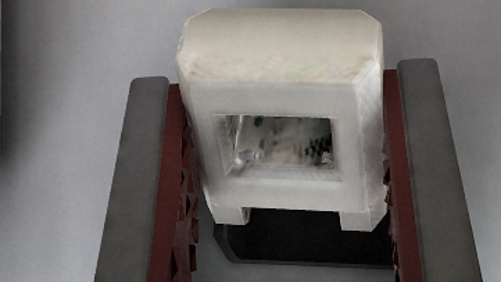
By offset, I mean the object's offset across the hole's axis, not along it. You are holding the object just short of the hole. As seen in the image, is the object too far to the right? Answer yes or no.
No
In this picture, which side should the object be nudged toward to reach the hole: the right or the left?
It should be nudged toward the right.
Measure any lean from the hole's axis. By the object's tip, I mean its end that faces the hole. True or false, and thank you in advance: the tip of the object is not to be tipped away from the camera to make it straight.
True
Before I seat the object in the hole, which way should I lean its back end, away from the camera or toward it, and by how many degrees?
Away from the camera, by 5 degrees.
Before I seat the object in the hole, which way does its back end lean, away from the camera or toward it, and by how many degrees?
Toward the camera, by 5 degrees.
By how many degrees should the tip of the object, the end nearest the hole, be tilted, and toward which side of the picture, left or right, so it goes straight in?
6° to the left
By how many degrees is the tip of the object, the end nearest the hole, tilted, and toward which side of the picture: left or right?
6° to the right
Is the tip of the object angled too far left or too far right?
Too far right
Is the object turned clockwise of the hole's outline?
Yes.
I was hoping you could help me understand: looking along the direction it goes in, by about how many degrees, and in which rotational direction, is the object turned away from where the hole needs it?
6° clockwise
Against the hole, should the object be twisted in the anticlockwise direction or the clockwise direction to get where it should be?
anticlockwise
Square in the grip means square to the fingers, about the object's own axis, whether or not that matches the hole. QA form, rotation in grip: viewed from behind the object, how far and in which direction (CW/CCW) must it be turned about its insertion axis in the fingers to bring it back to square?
7° CCW
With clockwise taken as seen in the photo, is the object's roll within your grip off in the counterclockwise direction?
No
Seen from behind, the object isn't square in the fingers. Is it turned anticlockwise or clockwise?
clockwise
